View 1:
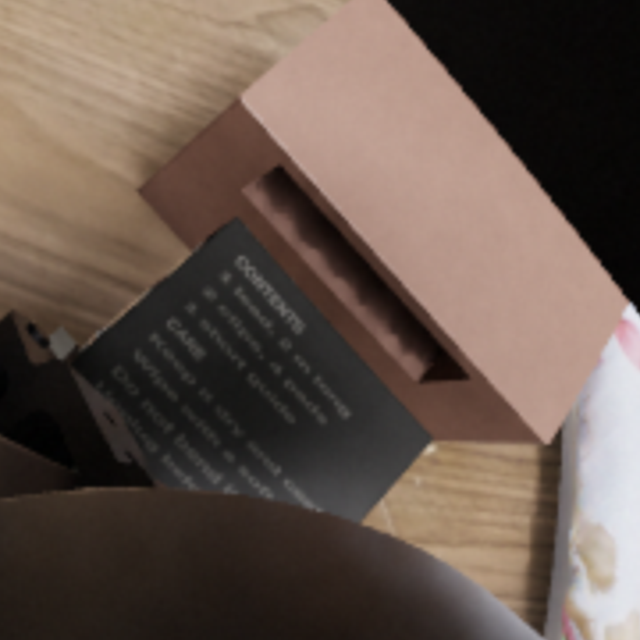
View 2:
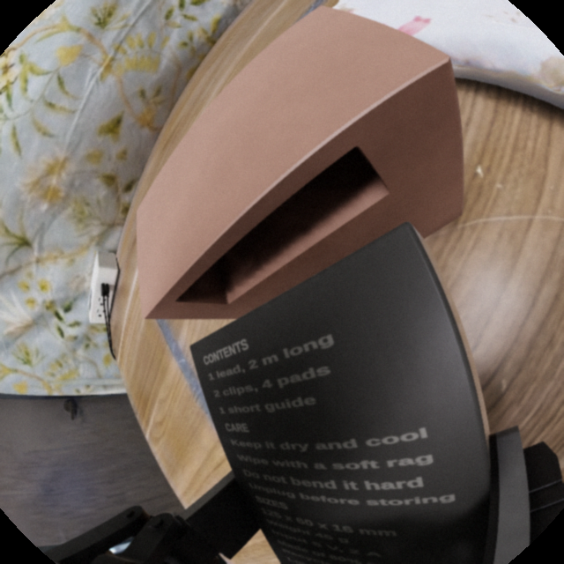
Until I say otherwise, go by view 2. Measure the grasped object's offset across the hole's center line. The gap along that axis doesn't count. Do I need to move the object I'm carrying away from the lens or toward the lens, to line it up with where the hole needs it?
I need to move it away from the lens.
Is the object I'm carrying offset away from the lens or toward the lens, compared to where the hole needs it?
It's offset toward the lens.
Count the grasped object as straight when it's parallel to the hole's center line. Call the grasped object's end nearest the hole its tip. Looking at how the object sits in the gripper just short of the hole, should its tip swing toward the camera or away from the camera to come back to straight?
Its tip should swing 4.6° away from the camera.
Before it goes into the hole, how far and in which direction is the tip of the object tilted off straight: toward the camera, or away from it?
4.6° toward the camera
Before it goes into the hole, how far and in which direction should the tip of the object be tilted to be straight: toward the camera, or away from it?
4.6° away from the camera
